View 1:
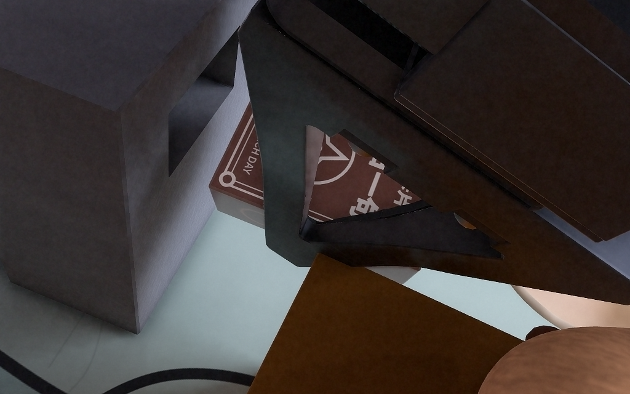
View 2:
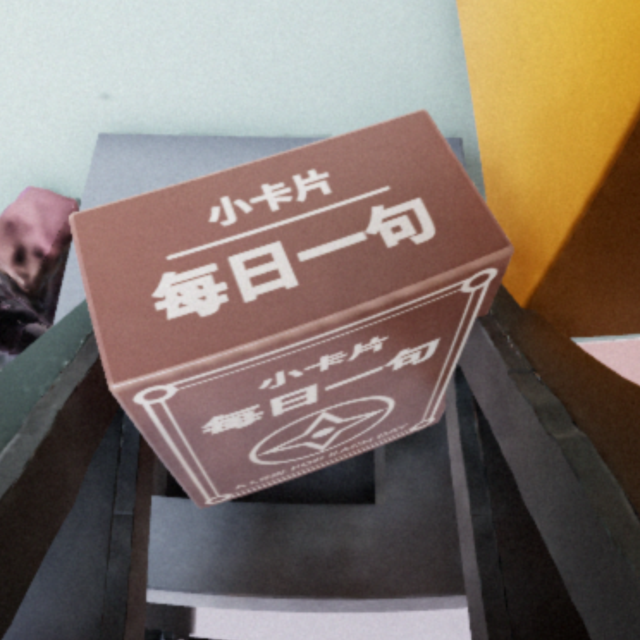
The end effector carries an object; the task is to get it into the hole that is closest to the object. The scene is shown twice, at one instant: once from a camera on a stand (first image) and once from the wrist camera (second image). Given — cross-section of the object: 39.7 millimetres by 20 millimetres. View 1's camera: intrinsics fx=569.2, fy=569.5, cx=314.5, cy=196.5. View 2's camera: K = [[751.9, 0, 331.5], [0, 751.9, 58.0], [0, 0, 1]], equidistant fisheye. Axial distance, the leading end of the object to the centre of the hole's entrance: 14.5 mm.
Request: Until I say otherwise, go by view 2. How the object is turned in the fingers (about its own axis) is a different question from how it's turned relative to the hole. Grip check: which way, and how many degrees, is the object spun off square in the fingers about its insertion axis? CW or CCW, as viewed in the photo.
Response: CCW 20°
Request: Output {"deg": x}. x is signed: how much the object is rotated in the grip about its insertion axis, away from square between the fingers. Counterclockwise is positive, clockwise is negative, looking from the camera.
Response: {"deg": 20}
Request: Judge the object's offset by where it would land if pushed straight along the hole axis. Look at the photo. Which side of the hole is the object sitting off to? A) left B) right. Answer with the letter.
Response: B
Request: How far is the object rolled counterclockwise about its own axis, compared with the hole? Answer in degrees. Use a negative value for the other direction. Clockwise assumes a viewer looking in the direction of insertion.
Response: 22
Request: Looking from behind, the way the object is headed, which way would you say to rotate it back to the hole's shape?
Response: Clockwise.
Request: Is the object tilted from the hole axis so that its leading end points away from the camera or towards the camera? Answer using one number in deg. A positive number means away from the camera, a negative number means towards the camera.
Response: 0
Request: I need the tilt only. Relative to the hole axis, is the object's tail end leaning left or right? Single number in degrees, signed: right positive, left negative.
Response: 0
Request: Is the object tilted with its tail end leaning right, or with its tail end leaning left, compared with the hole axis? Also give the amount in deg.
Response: 0 deg
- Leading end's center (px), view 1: [243, 134]
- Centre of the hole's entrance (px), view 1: [205, 98]
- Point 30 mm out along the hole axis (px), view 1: [305, 137]
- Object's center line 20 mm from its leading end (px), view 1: [312, 161]
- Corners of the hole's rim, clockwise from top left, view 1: [240, 24], [233, 87], [168, 178], [168, 114]
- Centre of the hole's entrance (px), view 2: [259, 438]
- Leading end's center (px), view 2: [299, 413]
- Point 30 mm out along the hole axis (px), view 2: [242, 380]
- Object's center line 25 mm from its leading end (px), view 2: [294, 354]
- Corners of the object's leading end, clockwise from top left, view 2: [161, 397], [388, 320], [440, 422], [199, 510]
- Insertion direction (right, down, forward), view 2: [-0.01, 0.71, 0.71]
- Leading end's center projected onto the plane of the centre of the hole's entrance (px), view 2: [301, 438]
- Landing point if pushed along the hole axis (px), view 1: [193, 115]
